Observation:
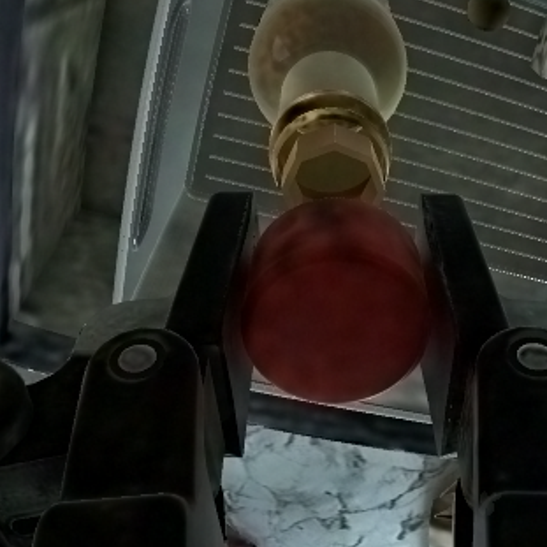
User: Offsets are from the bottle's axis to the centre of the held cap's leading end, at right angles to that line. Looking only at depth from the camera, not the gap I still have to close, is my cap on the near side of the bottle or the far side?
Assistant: It's on the near side.
